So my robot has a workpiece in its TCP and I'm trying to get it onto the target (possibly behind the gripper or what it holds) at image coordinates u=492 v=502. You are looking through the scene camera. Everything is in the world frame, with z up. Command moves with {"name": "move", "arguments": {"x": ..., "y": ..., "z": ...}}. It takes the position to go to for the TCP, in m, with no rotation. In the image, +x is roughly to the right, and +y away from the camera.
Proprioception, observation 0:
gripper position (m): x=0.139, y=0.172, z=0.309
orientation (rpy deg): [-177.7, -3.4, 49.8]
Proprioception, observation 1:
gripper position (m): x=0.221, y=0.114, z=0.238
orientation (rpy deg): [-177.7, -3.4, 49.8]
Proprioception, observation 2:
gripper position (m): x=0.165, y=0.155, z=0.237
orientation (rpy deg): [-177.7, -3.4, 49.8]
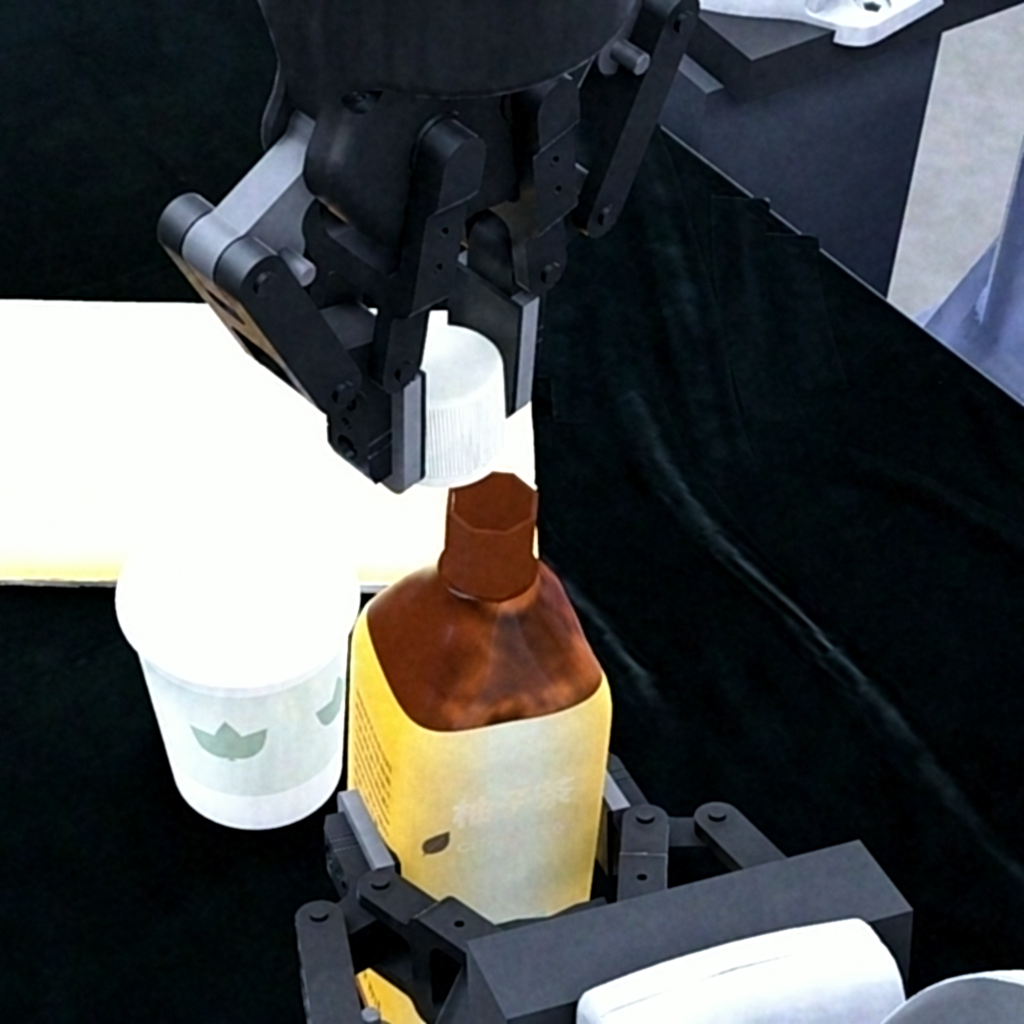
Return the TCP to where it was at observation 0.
{"name": "move", "arguments": {"x": 0.139, "y": 0.172, "z": 0.309}}
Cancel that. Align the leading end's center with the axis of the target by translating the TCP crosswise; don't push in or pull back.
{"name": "move", "arguments": {"x": 0.177, "y": 0.159, "z": 0.237}}
